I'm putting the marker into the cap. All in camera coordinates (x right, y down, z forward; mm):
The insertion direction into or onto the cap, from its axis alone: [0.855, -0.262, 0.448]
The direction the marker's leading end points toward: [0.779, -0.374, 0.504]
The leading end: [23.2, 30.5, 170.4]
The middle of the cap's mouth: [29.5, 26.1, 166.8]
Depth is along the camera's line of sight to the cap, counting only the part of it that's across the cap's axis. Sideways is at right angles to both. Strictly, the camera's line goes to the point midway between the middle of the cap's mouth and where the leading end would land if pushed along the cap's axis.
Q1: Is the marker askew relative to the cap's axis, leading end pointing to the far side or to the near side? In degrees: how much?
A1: far side, 2°

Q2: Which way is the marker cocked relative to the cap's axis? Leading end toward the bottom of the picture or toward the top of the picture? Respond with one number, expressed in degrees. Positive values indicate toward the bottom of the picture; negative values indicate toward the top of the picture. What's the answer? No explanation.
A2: -8

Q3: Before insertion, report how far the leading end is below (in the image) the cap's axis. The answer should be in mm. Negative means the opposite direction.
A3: 0.8

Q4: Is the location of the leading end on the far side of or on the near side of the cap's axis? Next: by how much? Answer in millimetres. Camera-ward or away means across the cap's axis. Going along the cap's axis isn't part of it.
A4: far side, 6.8 mm
